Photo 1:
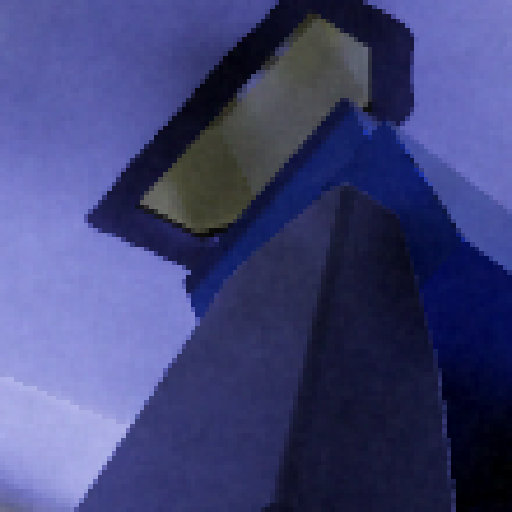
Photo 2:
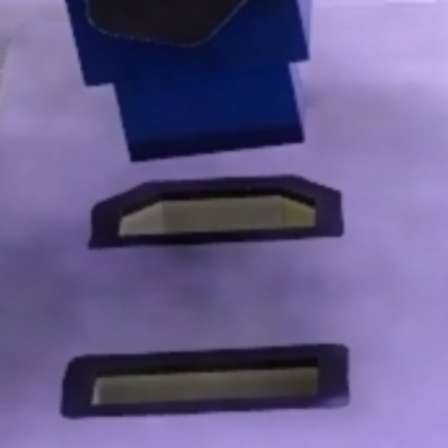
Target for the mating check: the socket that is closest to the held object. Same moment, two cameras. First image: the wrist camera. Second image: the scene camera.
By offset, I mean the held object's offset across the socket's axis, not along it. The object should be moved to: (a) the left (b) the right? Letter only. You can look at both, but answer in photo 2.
a
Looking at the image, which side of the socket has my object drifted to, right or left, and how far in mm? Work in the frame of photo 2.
Right, 1 mm
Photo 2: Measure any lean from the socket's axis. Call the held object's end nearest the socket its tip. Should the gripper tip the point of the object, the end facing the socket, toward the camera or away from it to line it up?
Toward the camera
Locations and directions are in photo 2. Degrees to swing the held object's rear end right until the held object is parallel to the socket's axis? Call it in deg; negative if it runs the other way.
+6
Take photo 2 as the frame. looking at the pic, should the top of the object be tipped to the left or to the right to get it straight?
right
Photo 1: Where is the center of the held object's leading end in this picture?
[306, 220]
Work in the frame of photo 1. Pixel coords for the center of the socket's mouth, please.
[272, 139]
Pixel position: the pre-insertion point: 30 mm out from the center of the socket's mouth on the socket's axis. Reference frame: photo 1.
[439, 440]
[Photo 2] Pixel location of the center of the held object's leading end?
[219, 127]
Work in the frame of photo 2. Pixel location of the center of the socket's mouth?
[217, 210]
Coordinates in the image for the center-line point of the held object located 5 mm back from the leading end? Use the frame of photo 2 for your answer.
[210, 84]
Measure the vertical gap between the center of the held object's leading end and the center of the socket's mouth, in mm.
8 mm
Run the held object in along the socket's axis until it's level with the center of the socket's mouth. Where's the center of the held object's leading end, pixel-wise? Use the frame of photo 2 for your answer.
[225, 209]
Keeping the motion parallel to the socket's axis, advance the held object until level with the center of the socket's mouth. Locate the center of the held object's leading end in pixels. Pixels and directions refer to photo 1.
[266, 146]
